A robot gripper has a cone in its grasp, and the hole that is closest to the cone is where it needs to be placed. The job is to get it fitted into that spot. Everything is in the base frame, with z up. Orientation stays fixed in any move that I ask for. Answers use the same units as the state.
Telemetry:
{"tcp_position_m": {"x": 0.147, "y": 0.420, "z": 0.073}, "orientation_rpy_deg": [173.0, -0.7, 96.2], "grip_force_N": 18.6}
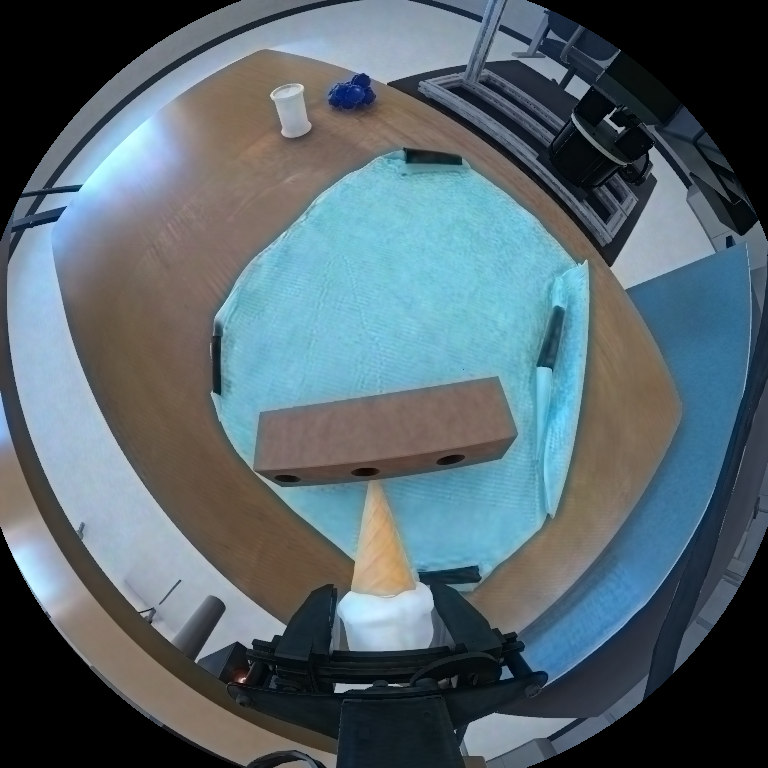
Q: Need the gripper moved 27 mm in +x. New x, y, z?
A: {"x": 0.174, "y": 0.420, "z": 0.073}
